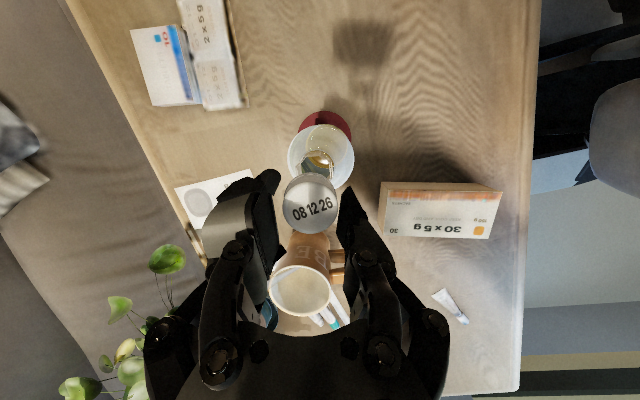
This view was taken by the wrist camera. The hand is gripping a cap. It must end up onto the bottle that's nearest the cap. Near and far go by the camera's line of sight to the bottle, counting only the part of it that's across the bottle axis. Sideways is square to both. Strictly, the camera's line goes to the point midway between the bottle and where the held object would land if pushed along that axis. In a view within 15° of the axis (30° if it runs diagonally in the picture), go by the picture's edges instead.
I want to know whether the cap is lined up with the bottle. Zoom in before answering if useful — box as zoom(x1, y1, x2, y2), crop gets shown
zoom(250, 140, 370, 260)
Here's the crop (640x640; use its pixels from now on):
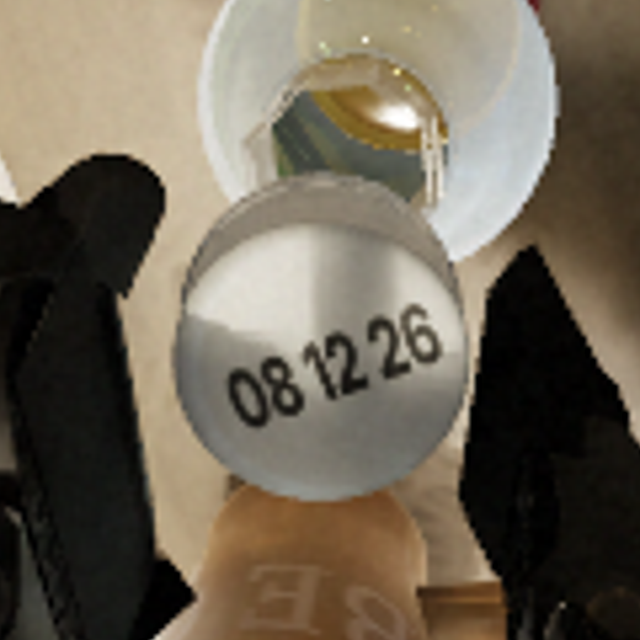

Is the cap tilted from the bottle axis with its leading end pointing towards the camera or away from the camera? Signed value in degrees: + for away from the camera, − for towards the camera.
3

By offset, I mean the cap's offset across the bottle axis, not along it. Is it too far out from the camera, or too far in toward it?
Too far out from the camera, 11.1 mm.

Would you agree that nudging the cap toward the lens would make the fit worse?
No
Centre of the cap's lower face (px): (322,305)
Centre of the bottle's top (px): (340,175)
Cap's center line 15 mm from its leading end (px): (322,349)
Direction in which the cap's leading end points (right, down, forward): [-0.04, -0.32, 0.94]
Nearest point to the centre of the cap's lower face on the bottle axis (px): (324,208)
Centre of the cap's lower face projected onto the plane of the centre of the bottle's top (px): (337,262)
